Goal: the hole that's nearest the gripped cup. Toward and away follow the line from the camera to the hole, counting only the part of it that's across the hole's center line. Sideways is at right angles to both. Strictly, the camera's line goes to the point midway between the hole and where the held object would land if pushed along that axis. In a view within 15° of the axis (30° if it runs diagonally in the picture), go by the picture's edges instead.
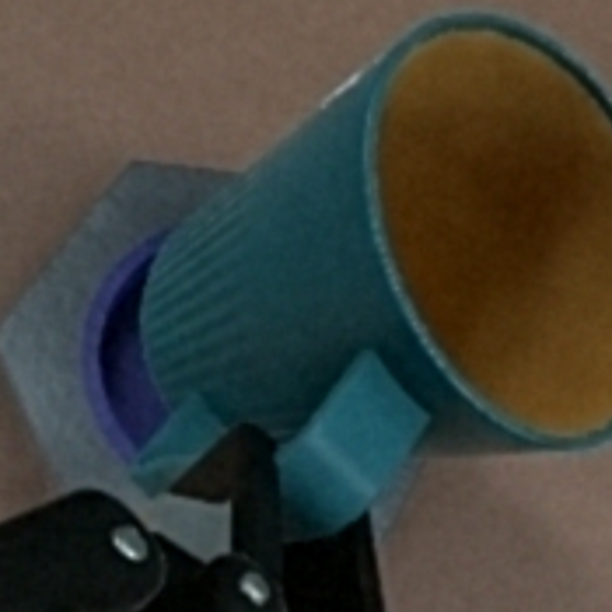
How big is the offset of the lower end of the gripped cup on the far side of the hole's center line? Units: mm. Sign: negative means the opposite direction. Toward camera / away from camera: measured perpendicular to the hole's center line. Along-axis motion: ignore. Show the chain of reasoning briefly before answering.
Lower end at [262, 335], hole at [240, 358]
Gap along the axis ≈ 13.9 mm
Pushed straight in, it lands at [251, 354]
Its miss has a component of 9.7 px away from the camera
Scale that way ≈ 3.47 px/mm
Offset = 9.7 / 3.47 = 2.8 mm
=> +2.8

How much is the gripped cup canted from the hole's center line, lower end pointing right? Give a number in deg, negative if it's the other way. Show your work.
Lower end at [262, 335]
50 mm back along its center line: [384, 285]
If it were straight, that would be at [316, 248]
The difference has a component of 78.5 px right
At about 4.79 px/mm, that's 78.5 / 4.79 = 16.4 mm
Its rear end leans asin(16.4 / 50) = 19° that way, so its lower end points left
=> -19

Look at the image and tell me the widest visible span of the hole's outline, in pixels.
282 px

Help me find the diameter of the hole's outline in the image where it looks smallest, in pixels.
258 px

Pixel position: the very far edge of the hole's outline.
[304, 253]

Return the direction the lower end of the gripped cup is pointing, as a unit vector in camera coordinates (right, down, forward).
[-0.53, 0.16, 0.83]
